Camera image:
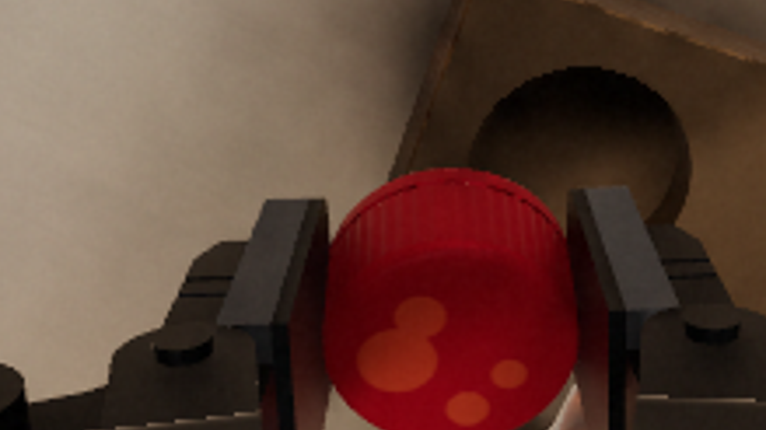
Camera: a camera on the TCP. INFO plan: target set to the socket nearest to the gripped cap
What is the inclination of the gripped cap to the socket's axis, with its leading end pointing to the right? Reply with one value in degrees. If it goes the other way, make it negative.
3

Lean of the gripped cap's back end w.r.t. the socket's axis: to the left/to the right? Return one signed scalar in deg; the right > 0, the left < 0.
-3

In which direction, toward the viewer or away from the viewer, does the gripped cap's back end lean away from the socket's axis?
away

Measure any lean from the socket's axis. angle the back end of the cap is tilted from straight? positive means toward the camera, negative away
-10°

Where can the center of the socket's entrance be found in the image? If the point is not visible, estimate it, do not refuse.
(579, 175)

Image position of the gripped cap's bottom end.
(449, 270)

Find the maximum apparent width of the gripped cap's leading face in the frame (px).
243 px

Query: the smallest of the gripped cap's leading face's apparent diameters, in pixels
197 px

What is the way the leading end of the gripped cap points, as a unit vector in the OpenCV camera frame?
[-0.06, -0.49, 0.87]

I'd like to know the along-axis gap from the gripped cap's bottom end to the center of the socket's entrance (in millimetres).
30 mm

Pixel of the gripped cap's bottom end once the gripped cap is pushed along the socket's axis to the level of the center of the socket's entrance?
(439, 181)

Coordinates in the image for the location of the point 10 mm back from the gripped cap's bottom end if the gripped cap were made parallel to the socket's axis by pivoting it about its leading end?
(453, 307)
